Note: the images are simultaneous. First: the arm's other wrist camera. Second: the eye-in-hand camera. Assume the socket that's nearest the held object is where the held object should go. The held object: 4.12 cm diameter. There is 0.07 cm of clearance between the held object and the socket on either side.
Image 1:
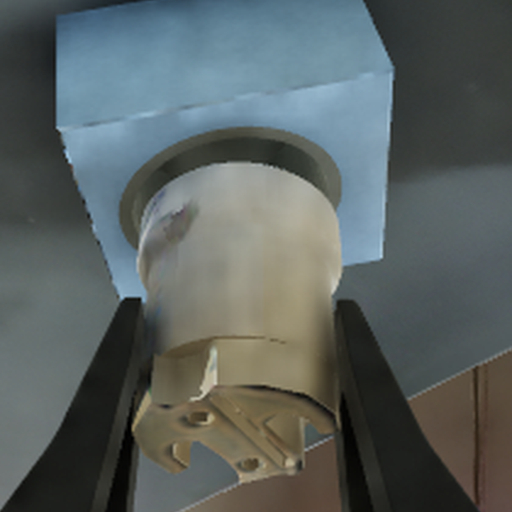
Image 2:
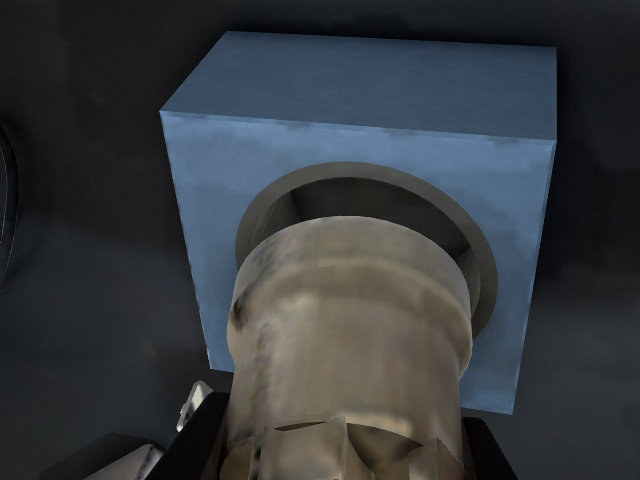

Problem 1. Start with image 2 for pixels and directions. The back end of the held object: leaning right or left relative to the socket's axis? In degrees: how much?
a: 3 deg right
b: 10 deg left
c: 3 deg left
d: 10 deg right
d
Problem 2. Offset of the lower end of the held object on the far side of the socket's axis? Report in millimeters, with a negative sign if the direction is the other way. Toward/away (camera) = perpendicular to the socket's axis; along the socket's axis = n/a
0.4
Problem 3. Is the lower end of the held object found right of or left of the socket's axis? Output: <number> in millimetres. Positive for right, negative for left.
-0.6
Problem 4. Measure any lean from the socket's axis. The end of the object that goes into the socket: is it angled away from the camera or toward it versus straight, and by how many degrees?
Toward the camera, 2°
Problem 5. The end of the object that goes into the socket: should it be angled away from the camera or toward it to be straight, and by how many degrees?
Away from the camera, 2°
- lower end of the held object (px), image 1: (239,230)
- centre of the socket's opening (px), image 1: (231,207)
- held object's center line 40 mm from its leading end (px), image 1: (239,413)
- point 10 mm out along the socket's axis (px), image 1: (239,245)
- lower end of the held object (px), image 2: (351,302)
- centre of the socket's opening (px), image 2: (361,277)
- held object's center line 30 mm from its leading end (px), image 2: (341,453)
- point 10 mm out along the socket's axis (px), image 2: (350,314)
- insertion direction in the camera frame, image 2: [0.24, -0.60, 0.76]
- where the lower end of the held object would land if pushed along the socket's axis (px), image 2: (358,278)
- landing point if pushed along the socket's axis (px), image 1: (234,205)
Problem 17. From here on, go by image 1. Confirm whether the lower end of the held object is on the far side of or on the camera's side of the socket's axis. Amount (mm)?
camera's side, 0.3 mm
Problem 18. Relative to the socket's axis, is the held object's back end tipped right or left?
left
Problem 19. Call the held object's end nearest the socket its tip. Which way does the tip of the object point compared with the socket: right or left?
Right
